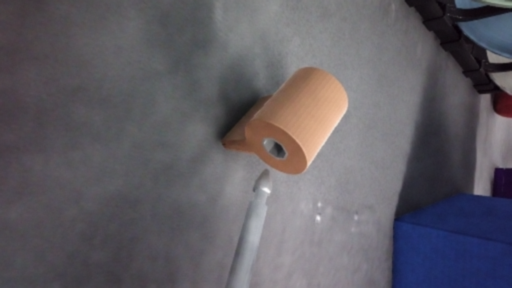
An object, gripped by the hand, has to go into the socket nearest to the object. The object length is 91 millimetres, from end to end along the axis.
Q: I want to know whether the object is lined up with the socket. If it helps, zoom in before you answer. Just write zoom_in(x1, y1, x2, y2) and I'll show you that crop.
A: zoom_in(200, 100, 340, 240)
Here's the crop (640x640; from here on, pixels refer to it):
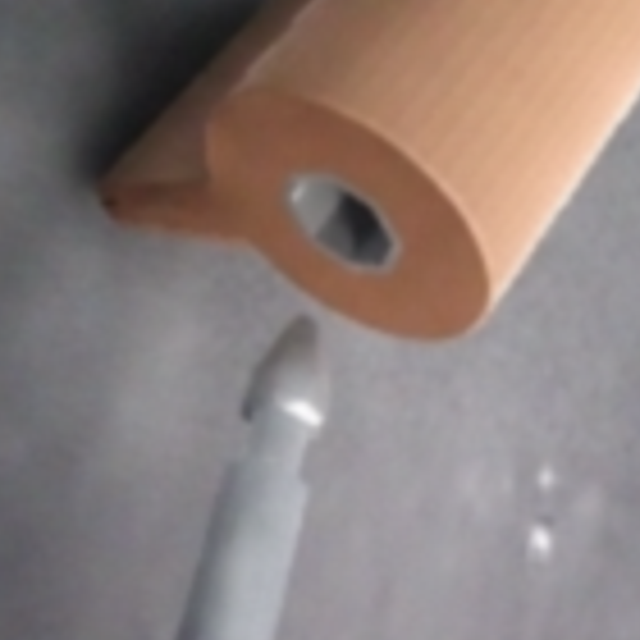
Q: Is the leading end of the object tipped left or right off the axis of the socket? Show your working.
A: Leading end at [305, 322]
30 mm back along its center line: [227, 622]
If it were straight, that would be at [100, 589]
The difference has a component of 117.4 px right
At about 12.93 px/mm, that's 117.4 / 12.93 = 9.1 mm
Its back end leans asin(9.1 / 30) = 18° that way, so its leading end points left
So: left
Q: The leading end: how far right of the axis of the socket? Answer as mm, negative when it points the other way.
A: 3.1
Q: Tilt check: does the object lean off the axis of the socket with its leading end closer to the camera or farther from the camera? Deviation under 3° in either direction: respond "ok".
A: farther
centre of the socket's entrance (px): [340, 223]
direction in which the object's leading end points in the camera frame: [0.22, -0.70, 0.68]
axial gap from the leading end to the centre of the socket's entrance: 10.0 mm
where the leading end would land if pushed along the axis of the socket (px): [363, 247]
